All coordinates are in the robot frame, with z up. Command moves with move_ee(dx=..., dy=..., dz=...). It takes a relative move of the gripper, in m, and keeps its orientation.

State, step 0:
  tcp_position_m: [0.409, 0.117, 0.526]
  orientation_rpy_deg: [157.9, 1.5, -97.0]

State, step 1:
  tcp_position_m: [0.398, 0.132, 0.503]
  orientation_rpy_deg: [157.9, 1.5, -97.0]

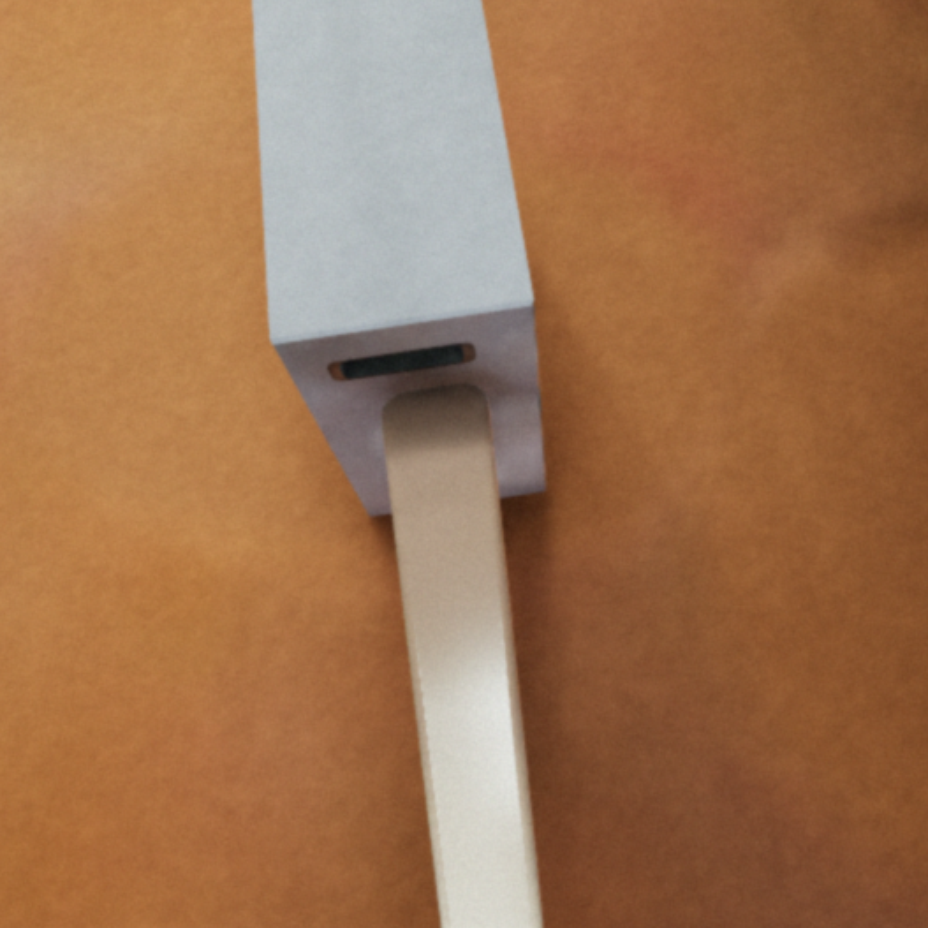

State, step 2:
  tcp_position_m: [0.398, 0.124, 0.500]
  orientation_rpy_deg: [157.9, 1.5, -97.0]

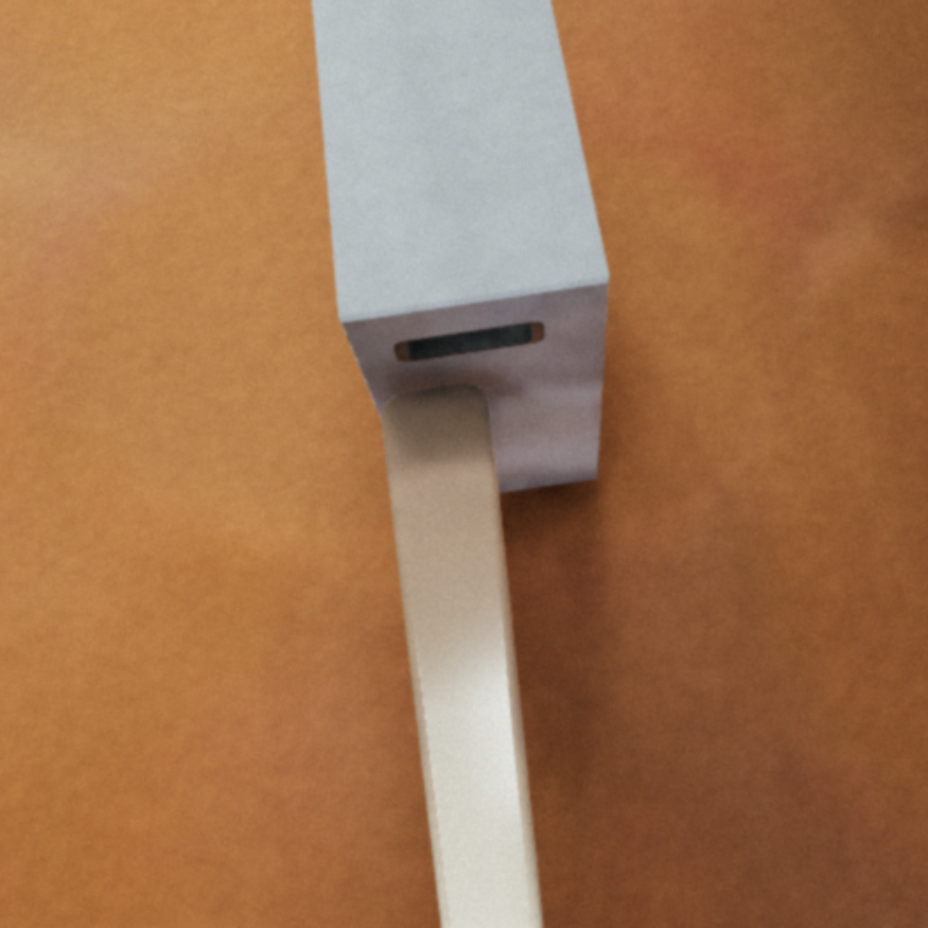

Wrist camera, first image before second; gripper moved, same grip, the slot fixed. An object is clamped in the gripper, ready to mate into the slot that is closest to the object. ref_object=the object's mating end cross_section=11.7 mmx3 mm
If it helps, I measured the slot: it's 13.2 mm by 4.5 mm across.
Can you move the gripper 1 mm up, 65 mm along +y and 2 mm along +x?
move_ee(dx=0.002, dy=0.065, dz=0.001)
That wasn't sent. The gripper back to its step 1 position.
move_ee(dx=0.000, dy=0.008, dz=0.003)
